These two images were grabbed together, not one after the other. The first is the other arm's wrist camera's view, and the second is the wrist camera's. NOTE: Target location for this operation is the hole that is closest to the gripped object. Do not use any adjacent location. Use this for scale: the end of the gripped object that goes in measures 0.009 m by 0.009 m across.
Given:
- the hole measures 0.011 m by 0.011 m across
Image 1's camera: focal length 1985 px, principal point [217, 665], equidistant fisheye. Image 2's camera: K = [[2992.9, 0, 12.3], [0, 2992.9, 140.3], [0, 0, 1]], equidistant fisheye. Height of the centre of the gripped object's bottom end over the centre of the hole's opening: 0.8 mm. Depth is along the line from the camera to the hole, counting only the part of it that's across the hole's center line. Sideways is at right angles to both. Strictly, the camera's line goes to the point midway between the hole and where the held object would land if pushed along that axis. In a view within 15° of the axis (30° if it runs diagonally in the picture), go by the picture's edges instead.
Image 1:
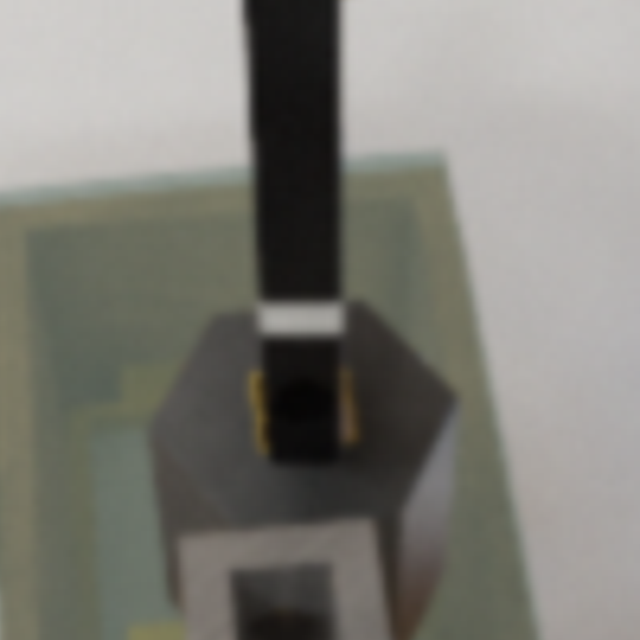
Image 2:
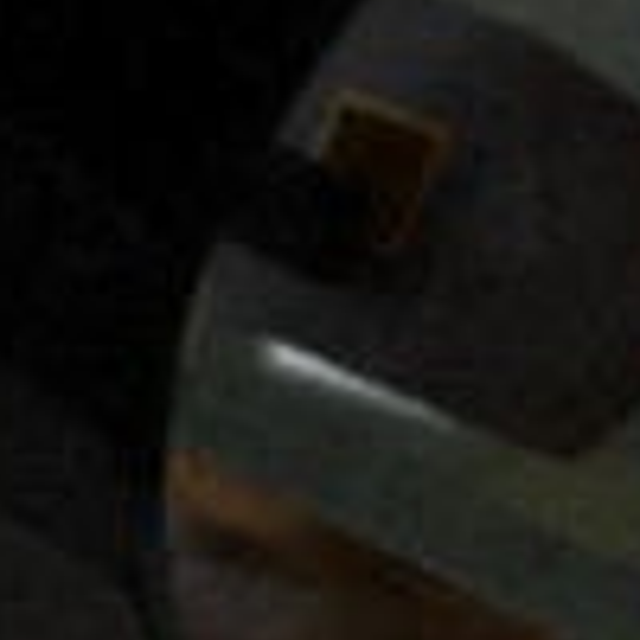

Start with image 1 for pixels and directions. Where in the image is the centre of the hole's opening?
[303, 408]
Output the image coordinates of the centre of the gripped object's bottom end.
[305, 443]
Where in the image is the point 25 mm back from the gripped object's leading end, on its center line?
[301, 308]
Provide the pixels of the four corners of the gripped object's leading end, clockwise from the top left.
[272, 417], [337, 416], [338, 469], [271, 470]
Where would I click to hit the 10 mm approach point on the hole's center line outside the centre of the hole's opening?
[302, 357]
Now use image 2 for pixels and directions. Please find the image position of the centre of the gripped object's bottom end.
[332, 230]
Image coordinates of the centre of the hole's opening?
[368, 173]
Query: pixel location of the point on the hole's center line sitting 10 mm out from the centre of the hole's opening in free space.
[314, 145]
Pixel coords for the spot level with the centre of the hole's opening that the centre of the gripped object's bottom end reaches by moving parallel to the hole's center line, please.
[337, 233]
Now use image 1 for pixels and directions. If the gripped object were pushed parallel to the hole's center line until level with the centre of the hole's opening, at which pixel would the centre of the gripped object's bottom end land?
[305, 446]
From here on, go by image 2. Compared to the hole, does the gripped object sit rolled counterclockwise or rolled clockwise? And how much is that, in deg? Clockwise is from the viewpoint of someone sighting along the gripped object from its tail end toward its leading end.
6° clockwise
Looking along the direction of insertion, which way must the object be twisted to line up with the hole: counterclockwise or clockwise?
counterclockwise
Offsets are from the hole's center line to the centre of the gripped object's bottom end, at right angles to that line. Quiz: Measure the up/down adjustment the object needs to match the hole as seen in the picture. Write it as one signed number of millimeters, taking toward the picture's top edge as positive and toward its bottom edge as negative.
+5.9 mm
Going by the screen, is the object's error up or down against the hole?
The error is down on the screen.
